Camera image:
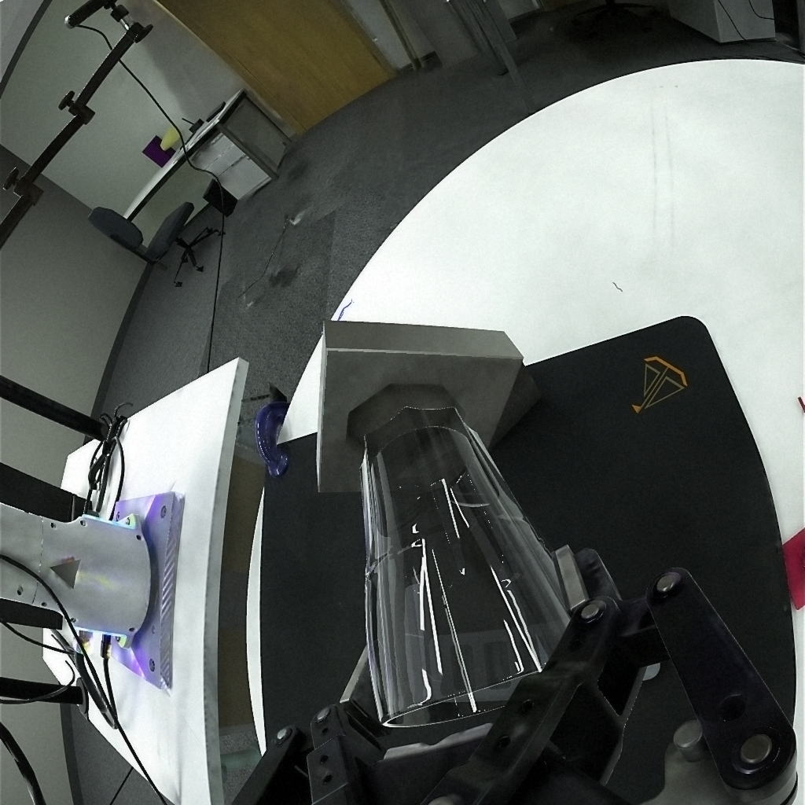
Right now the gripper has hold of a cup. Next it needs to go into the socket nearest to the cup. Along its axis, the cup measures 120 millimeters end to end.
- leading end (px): (418, 450)
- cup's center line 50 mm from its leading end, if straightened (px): (444, 535)
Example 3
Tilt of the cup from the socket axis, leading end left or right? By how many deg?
0 degrees
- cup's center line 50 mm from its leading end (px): (444, 535)
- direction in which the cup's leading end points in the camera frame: [-0.19, -0.62, 0.76]
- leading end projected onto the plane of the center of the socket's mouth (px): (411, 427)
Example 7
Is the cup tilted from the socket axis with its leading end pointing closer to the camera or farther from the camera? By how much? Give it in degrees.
0 degrees
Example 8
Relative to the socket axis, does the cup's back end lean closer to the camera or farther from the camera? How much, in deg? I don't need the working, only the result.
0 degrees
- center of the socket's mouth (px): (405, 431)
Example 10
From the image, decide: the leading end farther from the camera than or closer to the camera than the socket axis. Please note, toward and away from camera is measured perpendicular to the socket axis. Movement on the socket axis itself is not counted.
closer
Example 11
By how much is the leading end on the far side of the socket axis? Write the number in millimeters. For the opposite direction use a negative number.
-2
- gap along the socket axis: 17 mm
